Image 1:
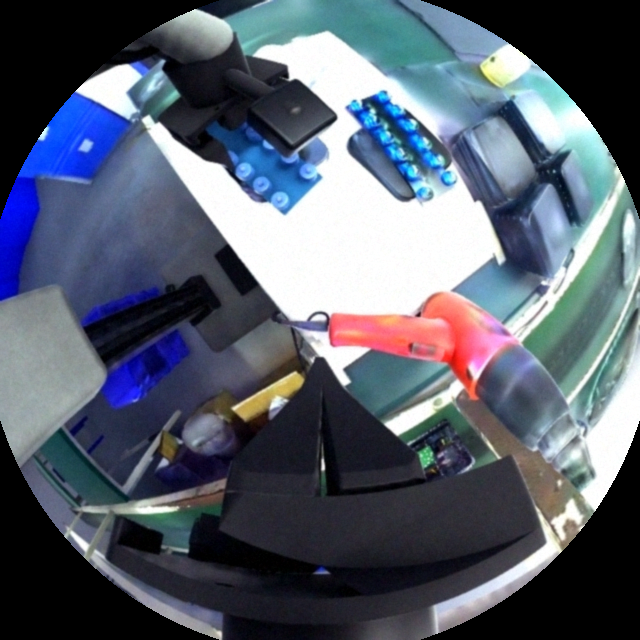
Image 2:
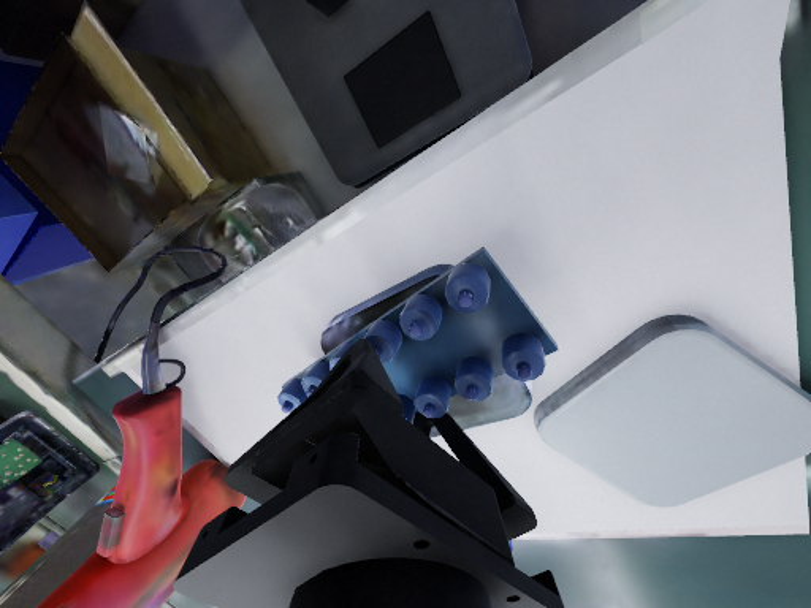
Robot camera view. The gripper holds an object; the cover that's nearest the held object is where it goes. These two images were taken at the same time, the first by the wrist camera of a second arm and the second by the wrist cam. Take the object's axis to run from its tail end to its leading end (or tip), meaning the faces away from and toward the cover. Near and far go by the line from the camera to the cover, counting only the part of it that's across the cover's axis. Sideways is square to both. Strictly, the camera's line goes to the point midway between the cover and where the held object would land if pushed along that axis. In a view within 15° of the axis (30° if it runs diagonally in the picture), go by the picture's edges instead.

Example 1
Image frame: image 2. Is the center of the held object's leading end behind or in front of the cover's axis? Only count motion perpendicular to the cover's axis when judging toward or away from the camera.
In front
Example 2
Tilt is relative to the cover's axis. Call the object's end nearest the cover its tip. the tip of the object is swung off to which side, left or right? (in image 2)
right
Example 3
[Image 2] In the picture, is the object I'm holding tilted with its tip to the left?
No
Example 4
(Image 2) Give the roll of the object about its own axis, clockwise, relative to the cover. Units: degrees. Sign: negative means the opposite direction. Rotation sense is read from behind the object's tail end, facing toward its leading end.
-8
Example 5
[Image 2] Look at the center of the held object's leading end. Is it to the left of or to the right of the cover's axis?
Left
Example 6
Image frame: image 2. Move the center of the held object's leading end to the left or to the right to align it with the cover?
Right
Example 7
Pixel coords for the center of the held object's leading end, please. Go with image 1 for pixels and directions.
(252, 155)
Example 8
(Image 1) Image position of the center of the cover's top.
(269, 149)
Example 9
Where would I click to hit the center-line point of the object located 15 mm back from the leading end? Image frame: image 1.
(249, 150)
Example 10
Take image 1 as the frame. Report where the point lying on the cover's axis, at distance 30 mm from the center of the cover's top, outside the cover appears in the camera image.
(264, 138)
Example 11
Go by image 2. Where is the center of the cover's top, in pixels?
(421, 373)
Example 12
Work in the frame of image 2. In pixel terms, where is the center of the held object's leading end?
(396, 365)
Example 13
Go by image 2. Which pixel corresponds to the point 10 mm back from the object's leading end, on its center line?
(391, 376)
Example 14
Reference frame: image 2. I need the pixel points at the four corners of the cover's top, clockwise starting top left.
(308, 337), (456, 262), (542, 412), (397, 447)
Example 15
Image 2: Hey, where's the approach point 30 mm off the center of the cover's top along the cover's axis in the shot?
(412, 406)
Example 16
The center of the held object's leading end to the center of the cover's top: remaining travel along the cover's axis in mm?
16 mm
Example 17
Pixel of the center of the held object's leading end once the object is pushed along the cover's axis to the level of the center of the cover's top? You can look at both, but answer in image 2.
(402, 350)
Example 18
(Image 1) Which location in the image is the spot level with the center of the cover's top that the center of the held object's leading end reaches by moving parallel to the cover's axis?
(256, 160)
